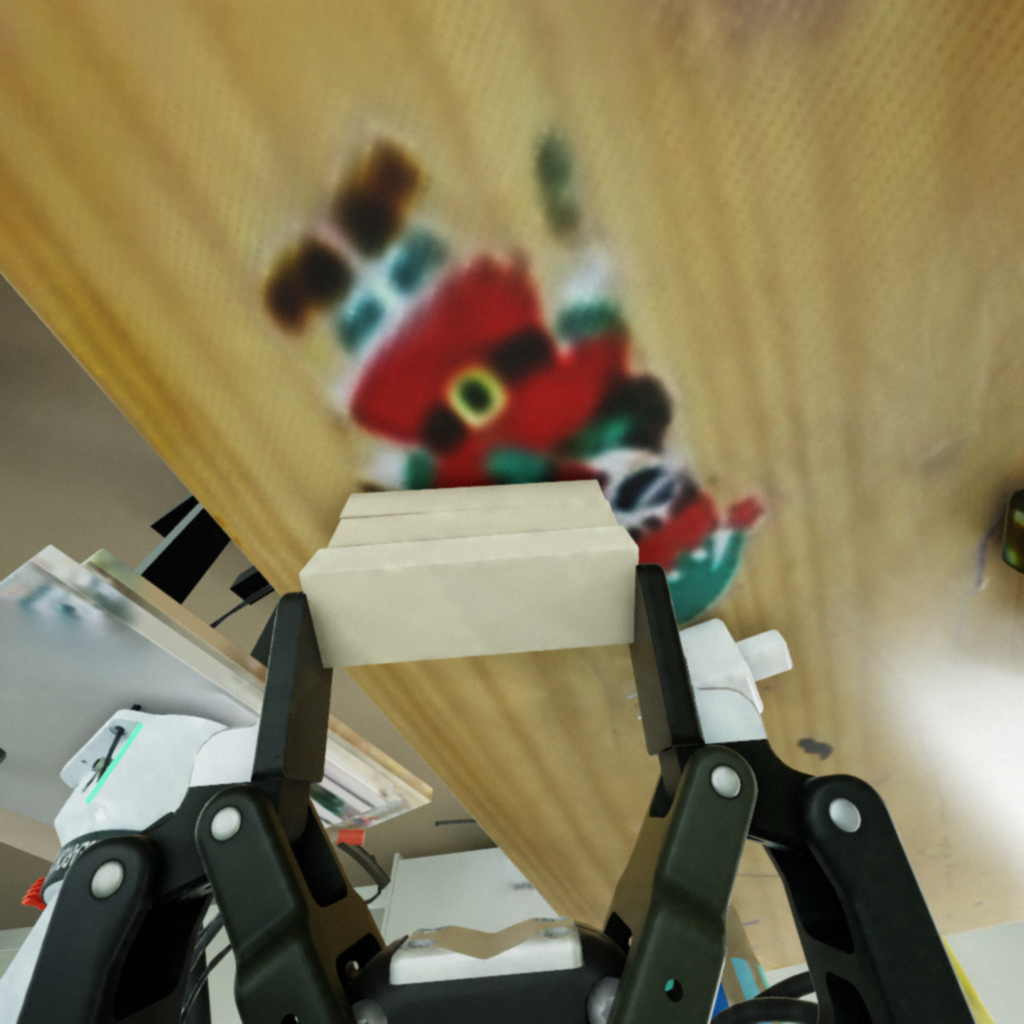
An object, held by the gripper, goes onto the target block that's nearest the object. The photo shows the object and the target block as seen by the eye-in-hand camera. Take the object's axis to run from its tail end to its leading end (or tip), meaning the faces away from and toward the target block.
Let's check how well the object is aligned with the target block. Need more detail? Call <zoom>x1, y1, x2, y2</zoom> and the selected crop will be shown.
<zoom>180, 230, 780, 830</zoom>
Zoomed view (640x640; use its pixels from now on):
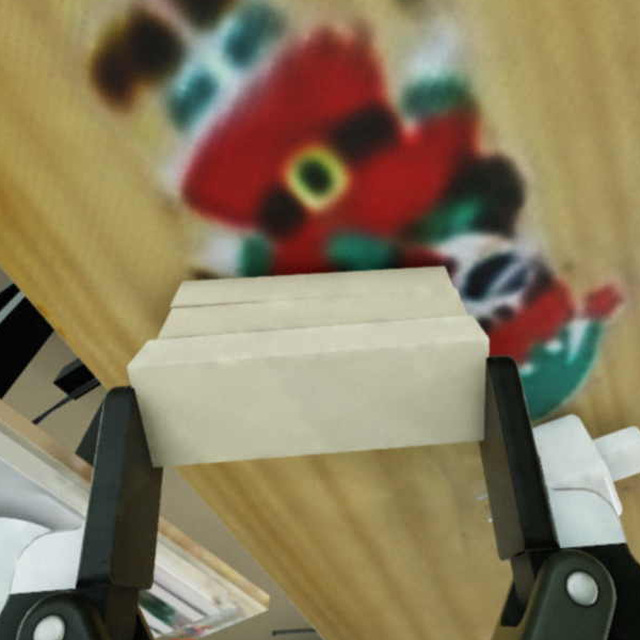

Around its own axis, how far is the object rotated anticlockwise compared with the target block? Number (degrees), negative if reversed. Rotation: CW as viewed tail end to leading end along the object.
0

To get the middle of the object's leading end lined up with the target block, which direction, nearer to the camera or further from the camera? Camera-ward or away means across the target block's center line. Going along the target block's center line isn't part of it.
further

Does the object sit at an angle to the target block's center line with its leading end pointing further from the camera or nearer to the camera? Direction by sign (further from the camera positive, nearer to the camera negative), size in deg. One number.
+12
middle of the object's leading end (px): (316,375)
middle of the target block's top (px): (317,366)
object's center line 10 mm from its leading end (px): (314,396)
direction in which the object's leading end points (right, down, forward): [-0.04, -0.32, 0.95]
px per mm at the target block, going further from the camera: 3.2
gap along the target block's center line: 6.5 mm
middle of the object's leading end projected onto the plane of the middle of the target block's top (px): (316,359)
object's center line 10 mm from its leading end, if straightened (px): (314,403)
